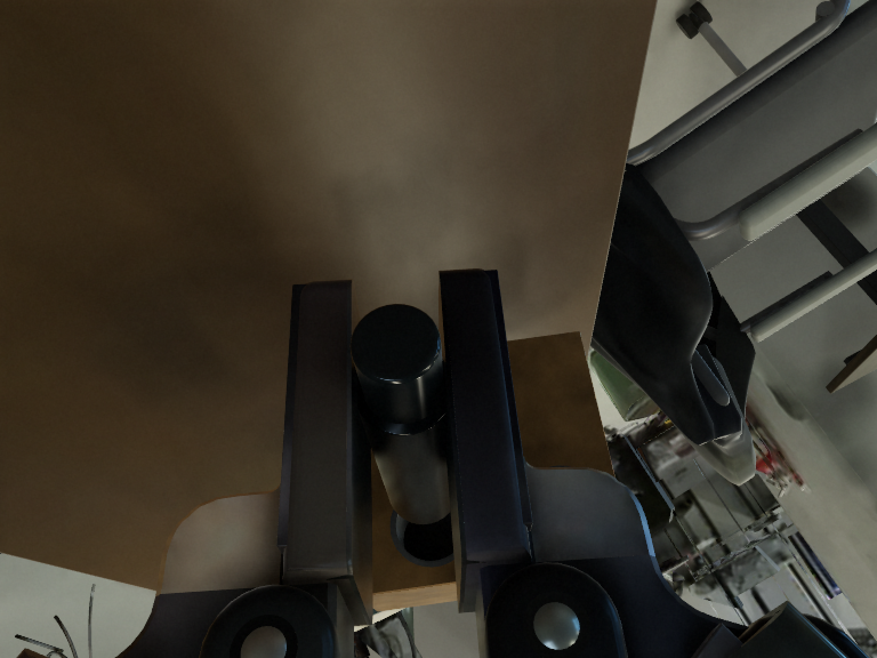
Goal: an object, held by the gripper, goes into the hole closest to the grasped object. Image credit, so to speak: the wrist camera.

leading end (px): (423, 489)
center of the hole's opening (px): (431, 524)
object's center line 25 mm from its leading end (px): (413, 438)
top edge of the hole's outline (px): (431, 488)
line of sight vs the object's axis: 16.5 degrees
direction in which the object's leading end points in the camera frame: [0.04, 0.48, 0.88]
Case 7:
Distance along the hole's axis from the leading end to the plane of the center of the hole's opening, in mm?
Can't tell exactly when looking along the axis: roughly 6 to 22 mm. A side view would help.
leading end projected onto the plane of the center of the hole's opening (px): (430, 513)
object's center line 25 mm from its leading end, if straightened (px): (409, 443)
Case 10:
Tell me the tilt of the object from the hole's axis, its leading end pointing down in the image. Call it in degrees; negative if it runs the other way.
1.5
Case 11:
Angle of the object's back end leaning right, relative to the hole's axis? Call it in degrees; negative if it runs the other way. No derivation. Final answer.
1.3
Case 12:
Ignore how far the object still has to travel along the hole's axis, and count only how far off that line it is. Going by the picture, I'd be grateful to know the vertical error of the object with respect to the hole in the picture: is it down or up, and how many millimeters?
Up, 2.1 mm
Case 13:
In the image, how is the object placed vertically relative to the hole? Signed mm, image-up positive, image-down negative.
+2.1 mm
